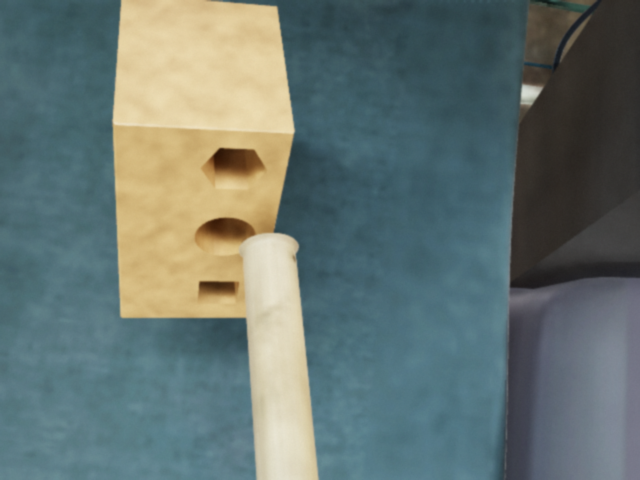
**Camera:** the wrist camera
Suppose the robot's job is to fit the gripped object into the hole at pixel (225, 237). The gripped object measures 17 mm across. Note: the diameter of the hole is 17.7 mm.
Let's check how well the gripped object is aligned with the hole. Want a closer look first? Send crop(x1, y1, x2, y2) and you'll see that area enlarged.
crop(80, 100, 460, 480)
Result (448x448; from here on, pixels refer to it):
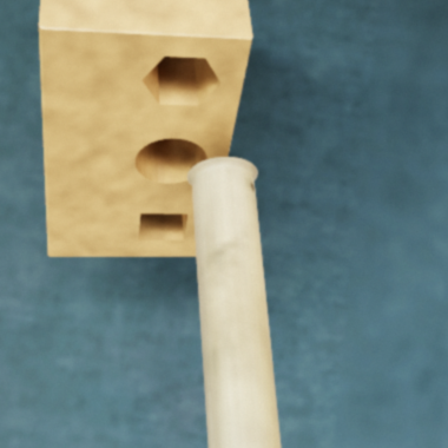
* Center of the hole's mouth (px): [171, 161]
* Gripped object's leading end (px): [222, 175]
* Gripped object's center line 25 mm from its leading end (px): [229, 269]
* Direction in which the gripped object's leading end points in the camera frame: [-0.10, -0.85, 0.52]
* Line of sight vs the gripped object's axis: 59 degrees
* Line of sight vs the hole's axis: 51 degrees
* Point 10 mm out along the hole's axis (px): [173, 194]
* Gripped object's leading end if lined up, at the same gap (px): [172, 184]
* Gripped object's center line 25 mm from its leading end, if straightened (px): [231, 263]
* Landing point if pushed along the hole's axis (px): [220, 152]
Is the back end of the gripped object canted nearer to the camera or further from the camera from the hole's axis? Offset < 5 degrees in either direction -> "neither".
Further
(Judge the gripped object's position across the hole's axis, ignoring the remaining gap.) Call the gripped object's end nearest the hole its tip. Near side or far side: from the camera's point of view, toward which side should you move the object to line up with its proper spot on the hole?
Far side
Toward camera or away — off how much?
2 mm toward the camera.
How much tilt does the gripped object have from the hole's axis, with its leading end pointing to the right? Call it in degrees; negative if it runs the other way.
1
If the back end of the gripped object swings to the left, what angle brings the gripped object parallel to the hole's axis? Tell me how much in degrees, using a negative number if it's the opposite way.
-1
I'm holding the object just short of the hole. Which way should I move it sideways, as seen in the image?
Left.
